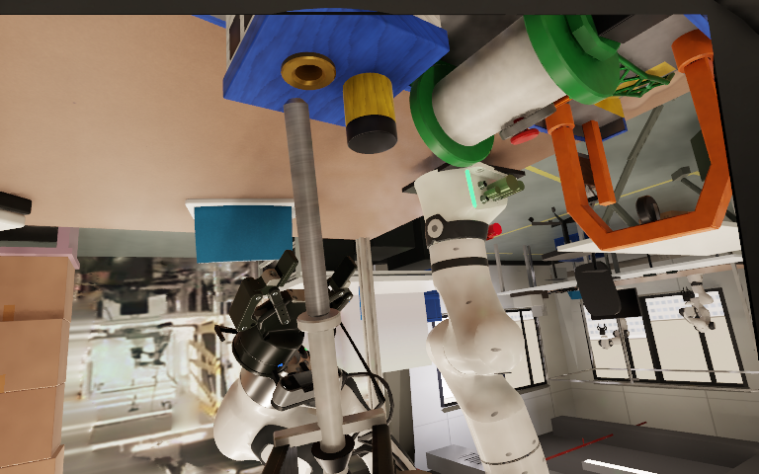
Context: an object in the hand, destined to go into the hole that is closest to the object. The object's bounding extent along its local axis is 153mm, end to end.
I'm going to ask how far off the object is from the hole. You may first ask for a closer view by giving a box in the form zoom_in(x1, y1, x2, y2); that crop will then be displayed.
zoom_in(230, 40, 360, 170)
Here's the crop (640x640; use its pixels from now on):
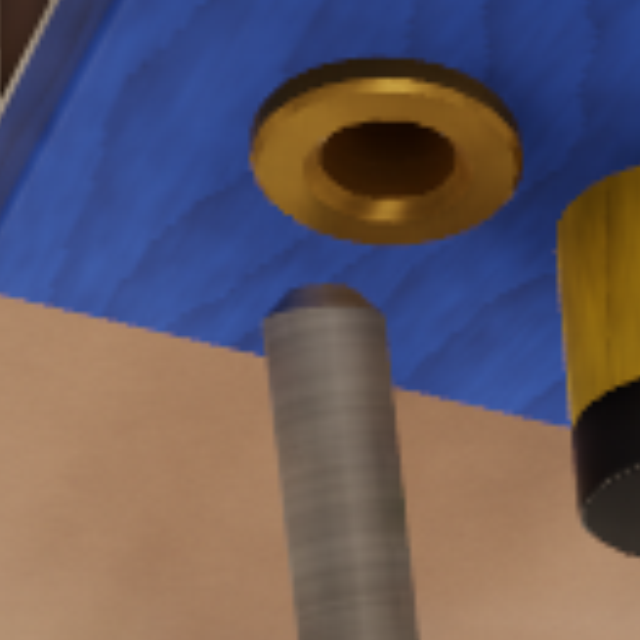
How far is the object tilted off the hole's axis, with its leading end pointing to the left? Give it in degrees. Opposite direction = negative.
2.9
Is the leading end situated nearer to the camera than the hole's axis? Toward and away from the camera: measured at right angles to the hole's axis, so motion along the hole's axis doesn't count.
no
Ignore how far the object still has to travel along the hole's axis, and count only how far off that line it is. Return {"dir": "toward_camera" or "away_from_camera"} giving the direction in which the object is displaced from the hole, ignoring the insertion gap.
{"dir": "away_from_camera"}
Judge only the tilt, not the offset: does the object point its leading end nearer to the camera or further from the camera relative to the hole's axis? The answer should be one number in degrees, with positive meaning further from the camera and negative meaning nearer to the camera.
-20.0
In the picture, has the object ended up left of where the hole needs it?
Yes
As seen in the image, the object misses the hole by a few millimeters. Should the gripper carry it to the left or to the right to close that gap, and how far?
To the right, 4.8 mm
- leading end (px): (320, 291)
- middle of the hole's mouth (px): (389, 172)
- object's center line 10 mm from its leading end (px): (337, 447)
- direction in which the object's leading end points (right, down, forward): [-0.09, -0.99, -0.13]
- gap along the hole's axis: 4.5 mm
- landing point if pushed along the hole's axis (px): (317, 229)
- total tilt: 20.2°
